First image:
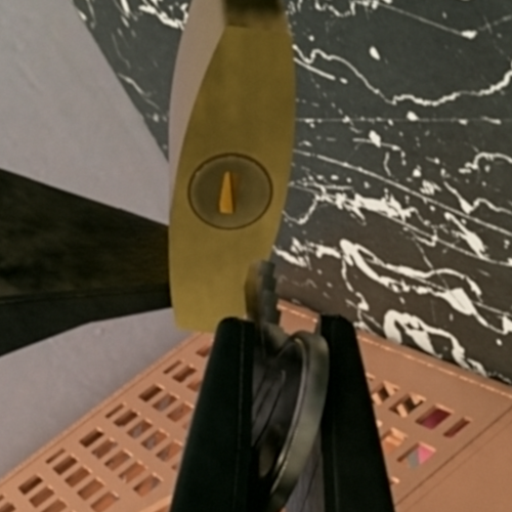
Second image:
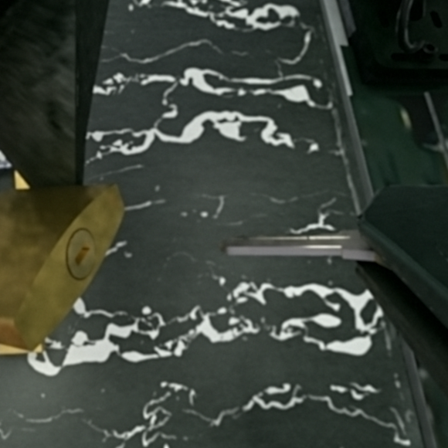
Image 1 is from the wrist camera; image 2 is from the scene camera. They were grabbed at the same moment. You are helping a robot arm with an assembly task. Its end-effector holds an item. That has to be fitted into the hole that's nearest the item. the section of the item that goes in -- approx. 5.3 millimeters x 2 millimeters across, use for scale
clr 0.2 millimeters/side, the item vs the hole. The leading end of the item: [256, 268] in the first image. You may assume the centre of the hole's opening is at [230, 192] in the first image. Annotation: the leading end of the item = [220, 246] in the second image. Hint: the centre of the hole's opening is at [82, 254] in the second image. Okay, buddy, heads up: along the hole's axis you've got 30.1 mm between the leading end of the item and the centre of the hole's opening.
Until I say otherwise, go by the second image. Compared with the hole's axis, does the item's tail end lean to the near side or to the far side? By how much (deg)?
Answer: Far side, 1°
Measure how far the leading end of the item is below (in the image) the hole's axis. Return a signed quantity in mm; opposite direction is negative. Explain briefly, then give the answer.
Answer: Leading end at [220, 246], hole at [82, 254]
Gap along the axis ≈ 30.1 mm
Pushed straight in, it lands at [93, 241]
Its miss has a component of 12.8 px toward the top of the picture
Scale that way ≈ 4.3 px/mm
Offset = 12.8 / 4.3 = 3.0 mm
Final answer: -3.0
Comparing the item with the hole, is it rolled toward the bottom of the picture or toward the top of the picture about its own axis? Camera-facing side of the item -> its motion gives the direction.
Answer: Up
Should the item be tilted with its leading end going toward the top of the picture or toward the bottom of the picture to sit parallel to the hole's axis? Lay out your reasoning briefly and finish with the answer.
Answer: Leading end at [220, 246]
20 mm back along its center line: [336, 245]
If it were straight, that would be at [336, 250]
The difference has a component of 5.1 px toward the top of the picture
At about 5.75 px/mm, that's 5.1 / 5.75 = 0.9 mm
Its tail end leans asin(0.9 / 20) = 3° that way, so its leading end points toward the bottom of the picture
Final answer: Up
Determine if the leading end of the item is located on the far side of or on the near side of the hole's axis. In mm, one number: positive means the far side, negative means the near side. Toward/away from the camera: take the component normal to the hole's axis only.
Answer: 4.5
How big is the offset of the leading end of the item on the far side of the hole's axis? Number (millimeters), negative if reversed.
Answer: 4.5
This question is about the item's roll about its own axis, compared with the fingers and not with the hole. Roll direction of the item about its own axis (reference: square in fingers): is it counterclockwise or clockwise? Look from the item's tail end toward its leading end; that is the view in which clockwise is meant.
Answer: Clockwise
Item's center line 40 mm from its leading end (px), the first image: [279, 481]
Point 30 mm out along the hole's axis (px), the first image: [242, 306]
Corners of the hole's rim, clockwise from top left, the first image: [225, 171], [242, 173], [235, 213], [218, 211]
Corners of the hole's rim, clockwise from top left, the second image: [86, 241], [89, 248], [77, 267], [74, 259]
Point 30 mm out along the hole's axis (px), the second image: [214, 261]
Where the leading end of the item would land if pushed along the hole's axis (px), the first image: [242, 158]
